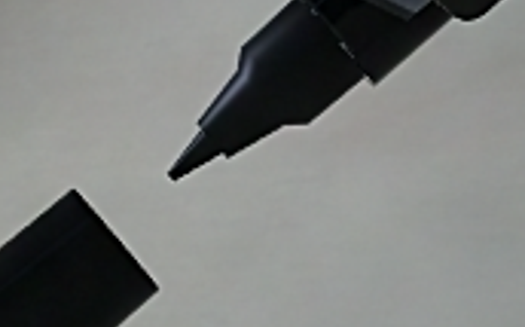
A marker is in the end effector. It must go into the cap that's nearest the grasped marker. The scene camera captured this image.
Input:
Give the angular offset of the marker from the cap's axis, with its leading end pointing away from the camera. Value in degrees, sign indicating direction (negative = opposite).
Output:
1

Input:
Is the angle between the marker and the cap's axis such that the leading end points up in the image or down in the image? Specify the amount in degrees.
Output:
down, 1 degree
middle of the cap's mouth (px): [116, 238]
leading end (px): [170, 177]
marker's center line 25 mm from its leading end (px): [344, 24]
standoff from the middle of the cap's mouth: 8.7 mm
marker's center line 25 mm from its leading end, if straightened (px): [346, 27]
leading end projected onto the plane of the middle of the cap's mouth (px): [109, 229]
